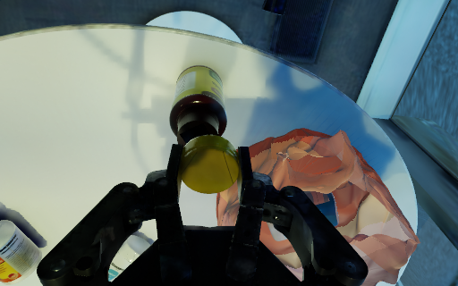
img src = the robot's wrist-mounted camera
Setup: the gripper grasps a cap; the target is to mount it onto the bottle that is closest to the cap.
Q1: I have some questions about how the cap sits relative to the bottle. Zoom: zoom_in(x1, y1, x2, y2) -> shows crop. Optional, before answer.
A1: zoom_in(150, 80, 260, 190)
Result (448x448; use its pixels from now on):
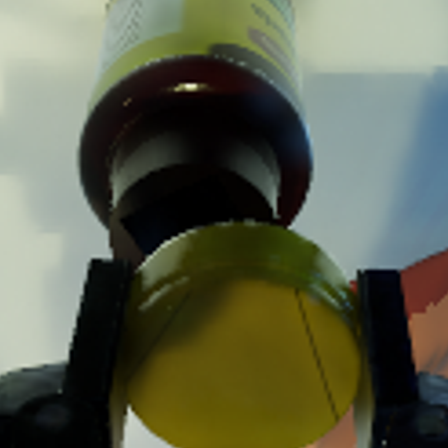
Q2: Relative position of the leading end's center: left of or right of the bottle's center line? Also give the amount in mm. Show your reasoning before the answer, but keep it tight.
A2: Leading end at [241, 317], bottle at [193, 237]
Gap along the axis ≈ 28.2 mm
Pushed straight on, it lands at [239, 230]
Its miss has a component of 45.0 px right
Scale that way ≈ 5.2 px/mm
Offset = 45.0 / 5.2 = 8.7 mm
Final answer: right, 8.7 mm
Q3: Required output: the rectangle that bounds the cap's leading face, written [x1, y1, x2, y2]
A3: [125, 220, 356, 404]
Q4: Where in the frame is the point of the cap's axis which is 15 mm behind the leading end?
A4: [241, 373]
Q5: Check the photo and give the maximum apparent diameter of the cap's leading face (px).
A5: 231 px
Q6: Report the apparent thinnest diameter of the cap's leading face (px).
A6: 183 px
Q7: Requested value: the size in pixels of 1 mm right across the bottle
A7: 5.2
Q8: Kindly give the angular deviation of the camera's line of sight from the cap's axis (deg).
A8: 38°
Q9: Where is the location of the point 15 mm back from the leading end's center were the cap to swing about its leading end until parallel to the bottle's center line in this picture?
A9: [242, 372]
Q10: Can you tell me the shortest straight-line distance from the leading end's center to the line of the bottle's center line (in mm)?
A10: 8.8 mm
